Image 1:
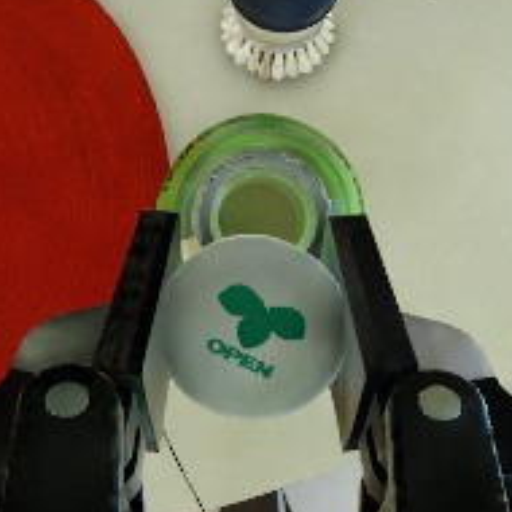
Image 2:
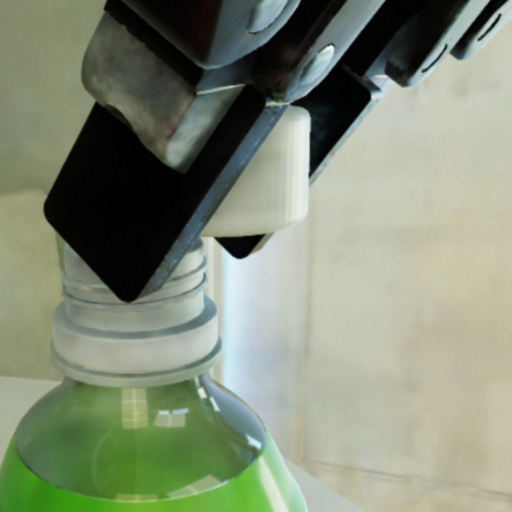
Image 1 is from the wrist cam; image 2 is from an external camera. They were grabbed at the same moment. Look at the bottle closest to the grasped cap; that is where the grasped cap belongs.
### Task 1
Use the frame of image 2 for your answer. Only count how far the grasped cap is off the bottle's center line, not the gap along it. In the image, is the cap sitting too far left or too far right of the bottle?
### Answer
Right
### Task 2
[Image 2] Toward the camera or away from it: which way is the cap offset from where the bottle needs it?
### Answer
Toward
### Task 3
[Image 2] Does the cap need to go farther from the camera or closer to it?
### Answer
Farther from the camera, by 11.9 mm.
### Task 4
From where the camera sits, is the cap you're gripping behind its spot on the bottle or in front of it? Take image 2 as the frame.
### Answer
In front
